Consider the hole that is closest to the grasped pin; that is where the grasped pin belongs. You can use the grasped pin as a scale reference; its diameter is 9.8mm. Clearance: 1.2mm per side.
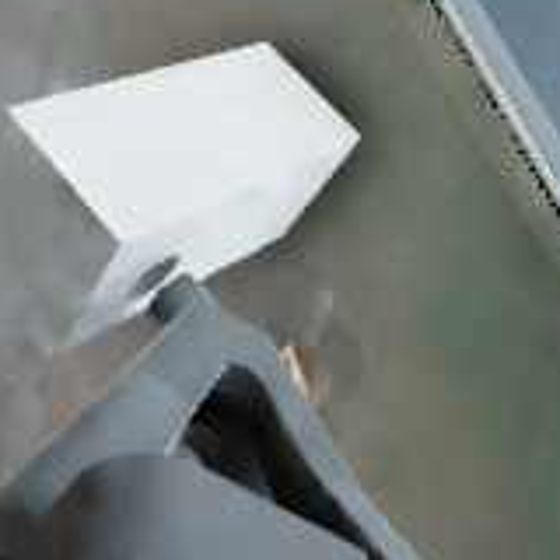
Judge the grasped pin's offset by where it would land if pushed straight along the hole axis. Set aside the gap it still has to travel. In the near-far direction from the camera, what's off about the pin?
It's too near the camera.
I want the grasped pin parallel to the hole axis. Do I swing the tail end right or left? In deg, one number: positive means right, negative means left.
-0.9
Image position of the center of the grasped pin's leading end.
x=167, y=291
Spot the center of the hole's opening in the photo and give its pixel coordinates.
x=153, y=278
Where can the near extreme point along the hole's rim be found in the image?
x=147, y=270
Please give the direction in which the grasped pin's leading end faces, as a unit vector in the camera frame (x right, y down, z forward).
[-0.64, -0.71, 0.30]
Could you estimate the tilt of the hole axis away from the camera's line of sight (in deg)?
74.9 deg
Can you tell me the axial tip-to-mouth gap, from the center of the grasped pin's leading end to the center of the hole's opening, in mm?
6.0 mm
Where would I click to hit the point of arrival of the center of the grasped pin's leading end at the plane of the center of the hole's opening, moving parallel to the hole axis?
x=145, y=265
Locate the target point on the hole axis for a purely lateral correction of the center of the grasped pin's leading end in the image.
x=174, y=302
